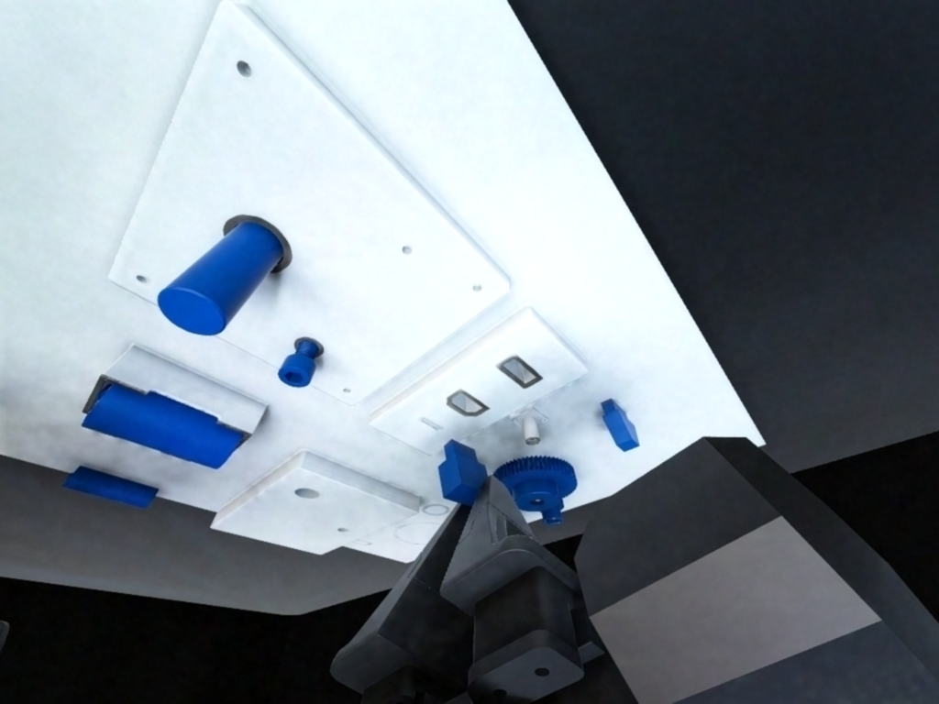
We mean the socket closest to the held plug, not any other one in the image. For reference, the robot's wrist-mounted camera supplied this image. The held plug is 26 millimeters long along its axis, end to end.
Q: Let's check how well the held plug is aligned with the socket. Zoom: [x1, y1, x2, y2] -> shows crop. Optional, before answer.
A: [390, 390, 540, 540]
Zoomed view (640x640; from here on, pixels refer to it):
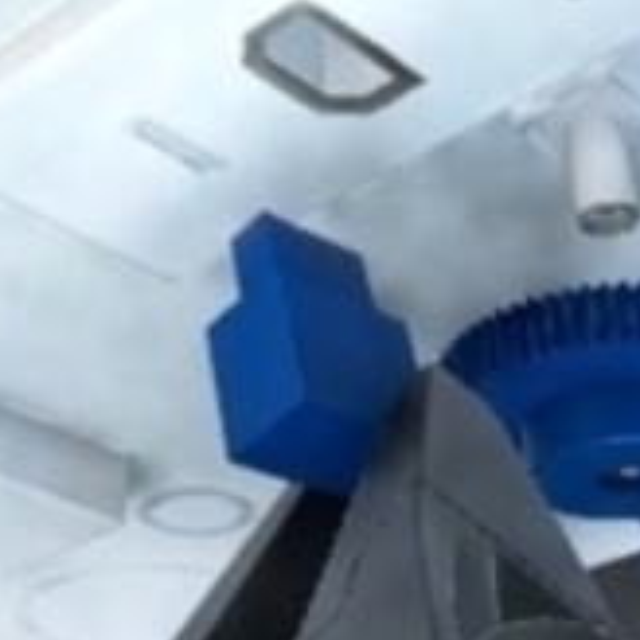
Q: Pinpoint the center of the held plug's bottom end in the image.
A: (291, 252)
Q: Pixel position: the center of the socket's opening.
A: (324, 65)
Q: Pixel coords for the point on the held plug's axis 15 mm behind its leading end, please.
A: (316, 360)
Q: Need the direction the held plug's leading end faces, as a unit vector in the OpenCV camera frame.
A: [-0.21, -0.58, 0.78]
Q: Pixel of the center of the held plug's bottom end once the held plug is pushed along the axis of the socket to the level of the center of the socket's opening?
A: (293, 101)
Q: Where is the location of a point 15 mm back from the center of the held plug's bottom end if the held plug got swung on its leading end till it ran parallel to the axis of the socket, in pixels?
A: (290, 371)
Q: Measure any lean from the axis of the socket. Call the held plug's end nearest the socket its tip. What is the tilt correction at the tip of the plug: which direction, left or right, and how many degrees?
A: Right, 11°
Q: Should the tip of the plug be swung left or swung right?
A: It should be swung right.
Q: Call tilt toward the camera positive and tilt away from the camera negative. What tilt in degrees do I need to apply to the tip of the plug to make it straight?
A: +7°
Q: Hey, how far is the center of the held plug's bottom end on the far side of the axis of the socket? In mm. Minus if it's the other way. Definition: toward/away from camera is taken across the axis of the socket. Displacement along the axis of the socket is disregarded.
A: 7
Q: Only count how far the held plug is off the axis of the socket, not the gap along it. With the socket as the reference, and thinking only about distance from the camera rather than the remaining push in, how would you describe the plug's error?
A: Further from the camera than the target
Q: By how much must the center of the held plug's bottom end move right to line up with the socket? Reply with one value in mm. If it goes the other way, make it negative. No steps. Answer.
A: 4
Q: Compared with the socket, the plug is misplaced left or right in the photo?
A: Left
